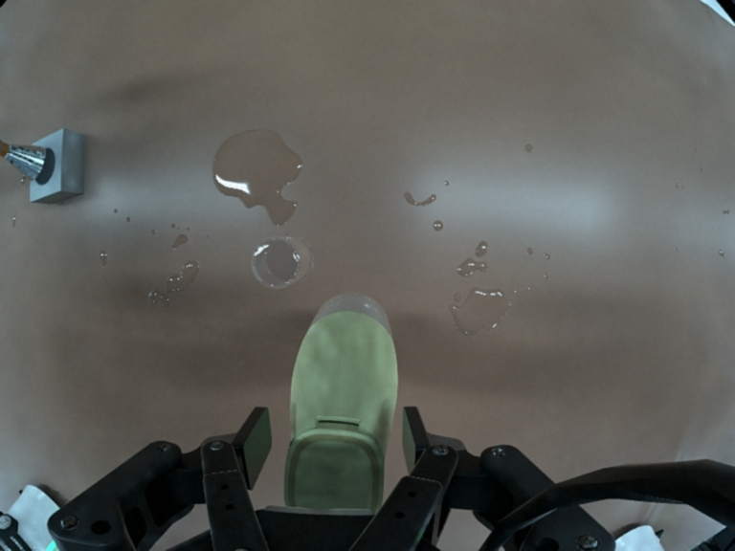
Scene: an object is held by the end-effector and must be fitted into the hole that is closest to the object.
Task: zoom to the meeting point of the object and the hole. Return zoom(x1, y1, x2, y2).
zoom(0, 120, 100, 220)
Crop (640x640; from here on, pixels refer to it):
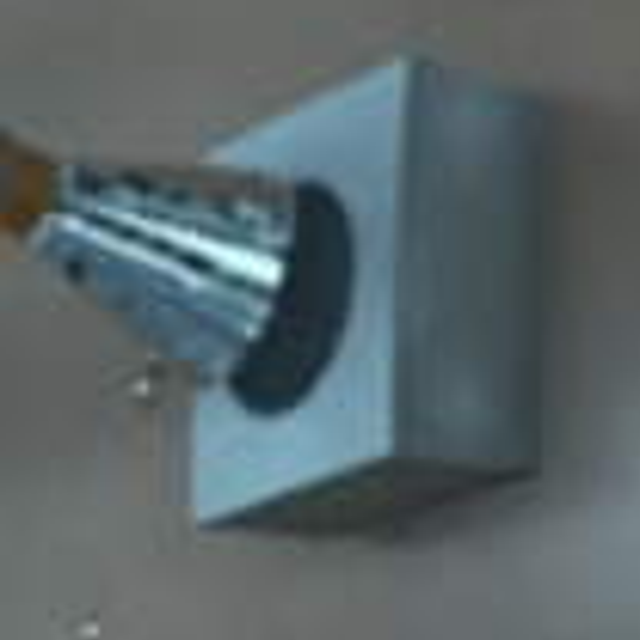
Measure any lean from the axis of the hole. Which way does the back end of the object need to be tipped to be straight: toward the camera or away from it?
The back end needs to be tipped toward the camera.
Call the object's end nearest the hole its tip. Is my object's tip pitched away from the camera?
No.
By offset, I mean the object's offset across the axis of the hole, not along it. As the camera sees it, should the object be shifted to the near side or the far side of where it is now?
the near side
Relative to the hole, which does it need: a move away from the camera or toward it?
toward
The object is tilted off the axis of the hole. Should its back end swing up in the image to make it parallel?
No
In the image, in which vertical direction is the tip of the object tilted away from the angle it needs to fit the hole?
Down
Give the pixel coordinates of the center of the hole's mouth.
(285, 299)
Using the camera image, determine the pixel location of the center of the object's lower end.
(234, 279)
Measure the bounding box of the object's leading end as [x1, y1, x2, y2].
[178, 170, 295, 391]
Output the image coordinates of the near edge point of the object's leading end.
(280, 285)
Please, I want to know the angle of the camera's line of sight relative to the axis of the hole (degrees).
53°
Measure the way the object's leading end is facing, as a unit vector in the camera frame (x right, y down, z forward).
[0.12, 0.09, 0.99]
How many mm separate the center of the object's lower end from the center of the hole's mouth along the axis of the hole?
6.2 mm
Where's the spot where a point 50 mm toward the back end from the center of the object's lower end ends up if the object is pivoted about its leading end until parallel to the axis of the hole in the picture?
(42, 243)
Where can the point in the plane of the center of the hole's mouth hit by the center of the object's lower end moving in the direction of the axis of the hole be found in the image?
(256, 283)
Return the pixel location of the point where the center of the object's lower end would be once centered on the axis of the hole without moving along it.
(262, 295)
